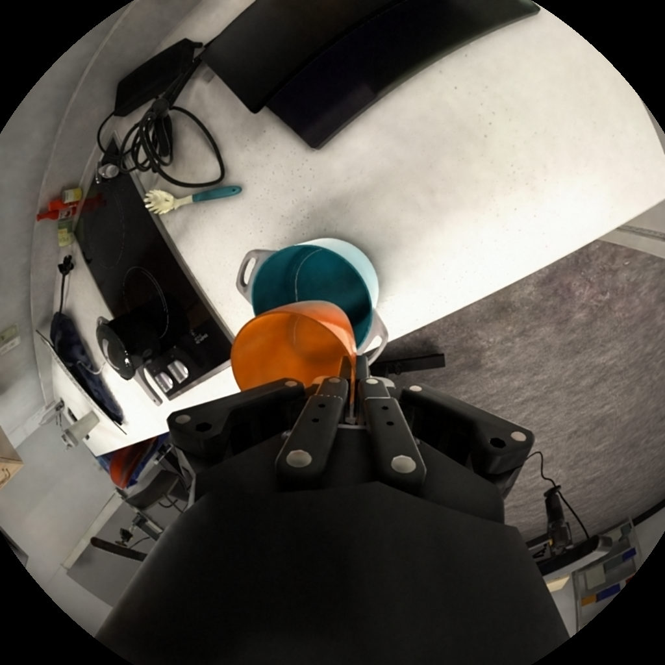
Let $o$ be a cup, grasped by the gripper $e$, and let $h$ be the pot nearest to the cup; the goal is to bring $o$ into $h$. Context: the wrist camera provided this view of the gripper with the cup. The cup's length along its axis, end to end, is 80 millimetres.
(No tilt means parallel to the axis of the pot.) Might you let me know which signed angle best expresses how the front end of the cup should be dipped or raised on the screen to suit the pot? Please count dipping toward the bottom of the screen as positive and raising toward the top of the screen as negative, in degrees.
-5°
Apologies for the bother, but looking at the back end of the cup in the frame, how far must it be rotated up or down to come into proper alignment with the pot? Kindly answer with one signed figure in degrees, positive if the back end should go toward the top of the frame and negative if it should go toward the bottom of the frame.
-5°
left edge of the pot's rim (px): [253, 304]
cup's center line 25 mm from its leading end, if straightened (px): [312, 342]
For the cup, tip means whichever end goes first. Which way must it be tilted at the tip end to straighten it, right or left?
right
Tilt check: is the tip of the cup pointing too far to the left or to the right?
left
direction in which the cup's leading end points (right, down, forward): [0.21, -0.35, 0.91]
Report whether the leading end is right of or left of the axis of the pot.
right
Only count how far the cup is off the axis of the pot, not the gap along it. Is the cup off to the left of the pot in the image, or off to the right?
It's off to the right.
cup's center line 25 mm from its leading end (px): [313, 340]
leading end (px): [321, 328]
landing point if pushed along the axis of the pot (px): [325, 323]
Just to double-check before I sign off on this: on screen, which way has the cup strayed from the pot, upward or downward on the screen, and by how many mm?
Downward, 11.5 mm
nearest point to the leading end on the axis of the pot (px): [302, 314]
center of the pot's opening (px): [307, 309]
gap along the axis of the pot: 11.0 mm
